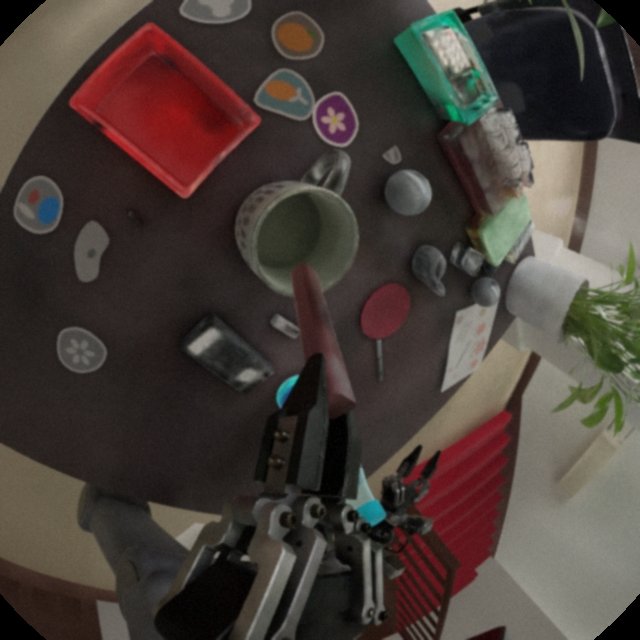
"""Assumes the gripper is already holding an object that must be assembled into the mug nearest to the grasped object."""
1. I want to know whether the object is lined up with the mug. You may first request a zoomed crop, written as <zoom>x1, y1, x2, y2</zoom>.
<zoom>80, 110, 350, 380</zoom>
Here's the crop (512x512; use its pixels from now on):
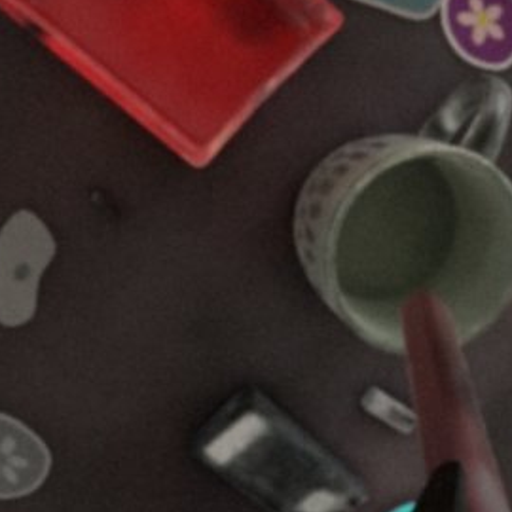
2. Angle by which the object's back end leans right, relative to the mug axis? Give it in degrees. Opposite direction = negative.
-14
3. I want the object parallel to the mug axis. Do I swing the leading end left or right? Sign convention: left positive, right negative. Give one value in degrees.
14
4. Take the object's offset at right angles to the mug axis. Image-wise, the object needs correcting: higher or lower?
Higher
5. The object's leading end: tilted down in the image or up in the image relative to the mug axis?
up
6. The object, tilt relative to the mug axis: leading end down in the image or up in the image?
up
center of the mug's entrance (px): (433, 255)
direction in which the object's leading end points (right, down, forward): [-0.16, -0.61, 0.77]
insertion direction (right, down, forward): [-0.40, -0.46, 0.79]
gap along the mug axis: 33.9 mm
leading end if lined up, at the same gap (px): (466, 275)
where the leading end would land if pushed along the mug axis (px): (396, 286)
